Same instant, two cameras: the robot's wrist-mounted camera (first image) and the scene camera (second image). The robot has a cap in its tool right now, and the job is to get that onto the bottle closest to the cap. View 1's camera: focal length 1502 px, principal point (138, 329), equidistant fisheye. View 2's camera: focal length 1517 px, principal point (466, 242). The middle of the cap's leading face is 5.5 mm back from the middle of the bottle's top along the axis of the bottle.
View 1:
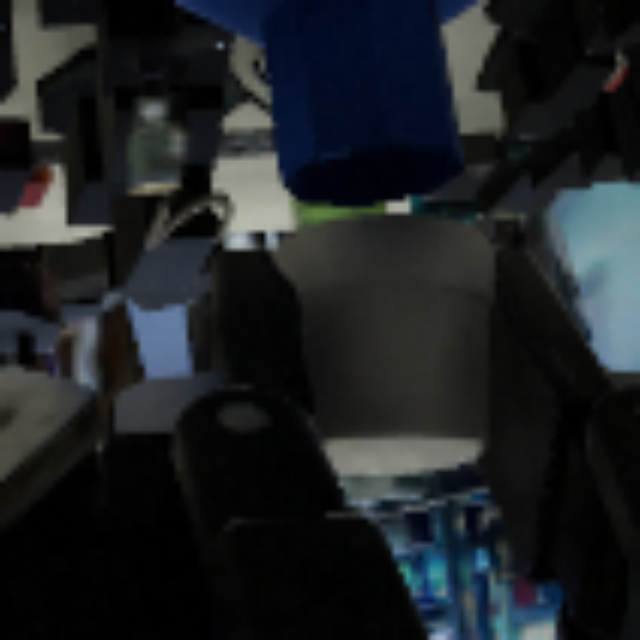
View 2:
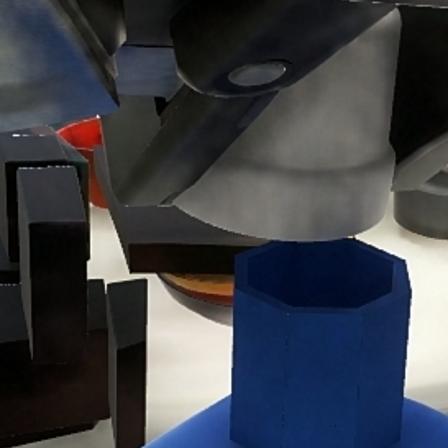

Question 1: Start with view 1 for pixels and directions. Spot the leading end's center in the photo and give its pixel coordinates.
(380, 254)
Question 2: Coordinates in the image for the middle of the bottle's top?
(374, 176)
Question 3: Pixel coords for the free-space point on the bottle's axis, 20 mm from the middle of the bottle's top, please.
(398, 359)
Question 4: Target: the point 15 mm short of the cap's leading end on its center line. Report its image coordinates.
(386, 384)
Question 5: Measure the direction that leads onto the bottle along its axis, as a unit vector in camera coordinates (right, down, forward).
[-0.08, -0.96, 0.26]
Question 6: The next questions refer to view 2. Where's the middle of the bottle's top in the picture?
(322, 273)
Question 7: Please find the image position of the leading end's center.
(273, 192)
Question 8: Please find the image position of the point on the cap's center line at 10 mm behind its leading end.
(285, 108)
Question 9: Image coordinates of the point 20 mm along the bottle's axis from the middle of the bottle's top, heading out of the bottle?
(332, 98)
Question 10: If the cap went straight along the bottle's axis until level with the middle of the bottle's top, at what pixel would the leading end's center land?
(272, 238)
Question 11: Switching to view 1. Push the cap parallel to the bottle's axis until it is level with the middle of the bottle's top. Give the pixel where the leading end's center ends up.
(374, 207)
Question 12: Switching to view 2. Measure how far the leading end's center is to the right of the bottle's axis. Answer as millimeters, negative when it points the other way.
-5.7
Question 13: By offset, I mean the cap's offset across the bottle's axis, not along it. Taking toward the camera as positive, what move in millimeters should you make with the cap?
8.5 mm
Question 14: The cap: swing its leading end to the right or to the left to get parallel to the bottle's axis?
Right
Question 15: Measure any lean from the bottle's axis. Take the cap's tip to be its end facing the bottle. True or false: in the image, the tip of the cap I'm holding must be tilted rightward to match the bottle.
True
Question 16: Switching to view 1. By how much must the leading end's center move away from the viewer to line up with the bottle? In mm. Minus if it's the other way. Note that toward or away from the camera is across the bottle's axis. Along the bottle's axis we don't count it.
-10.2
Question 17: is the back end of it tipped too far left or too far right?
left
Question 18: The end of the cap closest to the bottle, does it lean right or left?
It leans right.
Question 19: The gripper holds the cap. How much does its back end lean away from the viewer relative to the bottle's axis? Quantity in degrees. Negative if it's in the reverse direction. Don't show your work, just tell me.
-3
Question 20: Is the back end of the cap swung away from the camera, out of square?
No
